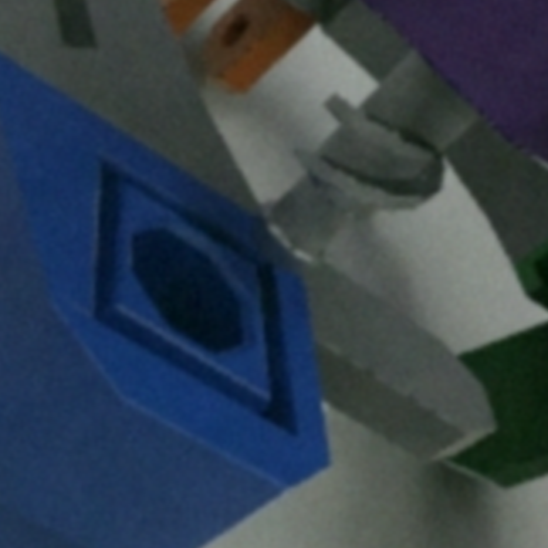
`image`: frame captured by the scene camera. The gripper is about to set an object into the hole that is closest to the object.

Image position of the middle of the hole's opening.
(193, 282)
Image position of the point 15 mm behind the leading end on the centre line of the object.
(394, 133)
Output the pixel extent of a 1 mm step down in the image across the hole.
12.4
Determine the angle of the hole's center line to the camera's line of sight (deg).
59
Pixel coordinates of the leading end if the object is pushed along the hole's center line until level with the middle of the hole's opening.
(245, 273)
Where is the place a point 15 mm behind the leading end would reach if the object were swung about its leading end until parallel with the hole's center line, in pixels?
(401, 144)
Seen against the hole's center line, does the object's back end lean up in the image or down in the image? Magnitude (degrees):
4 degrees up
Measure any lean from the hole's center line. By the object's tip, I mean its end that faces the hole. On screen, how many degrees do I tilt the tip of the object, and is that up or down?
4°, up
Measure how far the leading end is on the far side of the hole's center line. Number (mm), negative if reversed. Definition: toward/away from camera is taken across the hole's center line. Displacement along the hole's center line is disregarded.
+7.9
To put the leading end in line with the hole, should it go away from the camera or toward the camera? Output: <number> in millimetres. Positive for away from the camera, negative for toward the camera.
-7.9
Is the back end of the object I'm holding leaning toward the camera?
No.
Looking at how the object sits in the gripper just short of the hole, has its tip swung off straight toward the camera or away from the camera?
Its tip has swung 2° toward the camera.
